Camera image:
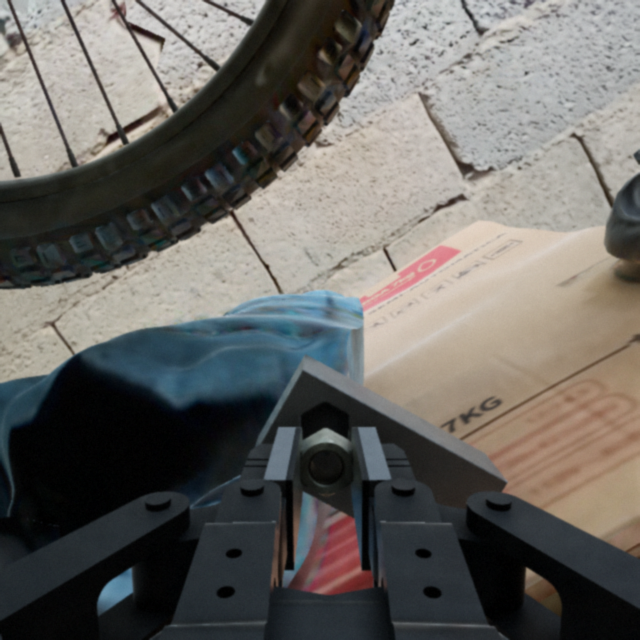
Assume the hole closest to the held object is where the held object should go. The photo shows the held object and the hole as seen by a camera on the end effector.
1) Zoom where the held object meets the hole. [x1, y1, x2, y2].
[250, 370, 390, 510]
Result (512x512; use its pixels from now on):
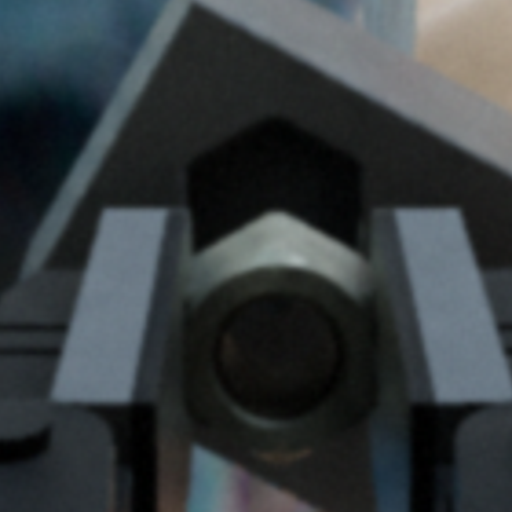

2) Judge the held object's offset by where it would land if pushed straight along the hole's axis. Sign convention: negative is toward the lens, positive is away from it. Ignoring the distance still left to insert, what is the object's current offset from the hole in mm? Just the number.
-1.9

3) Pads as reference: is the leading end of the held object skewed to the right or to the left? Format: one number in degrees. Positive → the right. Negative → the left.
0

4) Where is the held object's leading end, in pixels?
(277, 310)

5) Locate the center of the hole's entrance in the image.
(273, 215)

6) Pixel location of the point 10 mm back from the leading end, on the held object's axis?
(278, 355)

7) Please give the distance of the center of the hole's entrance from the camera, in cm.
19.0 cm

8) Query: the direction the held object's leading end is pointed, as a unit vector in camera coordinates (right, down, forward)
[0.00, -0.08, 1.00]

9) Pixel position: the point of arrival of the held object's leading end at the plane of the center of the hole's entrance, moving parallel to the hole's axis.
(274, 195)

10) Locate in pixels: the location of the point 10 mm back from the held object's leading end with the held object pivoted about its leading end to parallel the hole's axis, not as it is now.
(278, 361)
